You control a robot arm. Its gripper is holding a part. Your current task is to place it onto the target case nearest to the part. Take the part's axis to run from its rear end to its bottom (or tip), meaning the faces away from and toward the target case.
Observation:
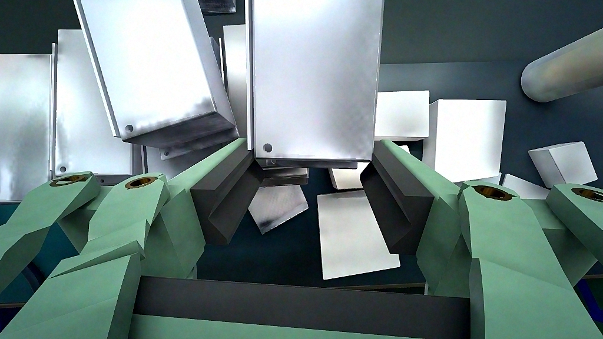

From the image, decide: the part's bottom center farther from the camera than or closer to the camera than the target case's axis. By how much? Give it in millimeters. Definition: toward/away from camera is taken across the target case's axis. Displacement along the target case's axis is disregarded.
0.1 mm farther
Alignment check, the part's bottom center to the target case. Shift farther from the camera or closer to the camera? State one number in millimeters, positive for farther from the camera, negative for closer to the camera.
-0.1
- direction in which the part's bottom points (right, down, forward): [0.08, -0.14, 0.99]
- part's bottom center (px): (313, 68)
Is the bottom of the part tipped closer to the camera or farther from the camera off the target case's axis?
farther
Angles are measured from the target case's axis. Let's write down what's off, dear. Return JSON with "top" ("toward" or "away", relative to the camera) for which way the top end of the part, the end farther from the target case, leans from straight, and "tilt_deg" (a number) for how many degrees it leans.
{"top": "toward", "tilt_deg": 8}
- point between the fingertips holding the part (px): (311, 157)
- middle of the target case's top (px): (264, 94)
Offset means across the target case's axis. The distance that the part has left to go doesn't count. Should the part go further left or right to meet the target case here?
left
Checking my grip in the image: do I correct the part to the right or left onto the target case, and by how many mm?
Left, 31.5 mm
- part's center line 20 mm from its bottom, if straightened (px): (317, 44)
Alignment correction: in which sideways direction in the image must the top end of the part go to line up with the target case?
Right
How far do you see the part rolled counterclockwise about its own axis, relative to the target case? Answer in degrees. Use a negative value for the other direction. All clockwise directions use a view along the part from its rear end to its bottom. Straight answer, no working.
-6
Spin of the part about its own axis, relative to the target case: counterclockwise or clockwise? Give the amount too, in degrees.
6° clockwise
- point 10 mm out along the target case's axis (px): (262, 87)
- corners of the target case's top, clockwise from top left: (221, 24), (296, 19), (308, 164), (232, 171)
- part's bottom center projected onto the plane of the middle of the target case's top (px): (310, 88)
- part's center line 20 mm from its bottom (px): (312, 51)
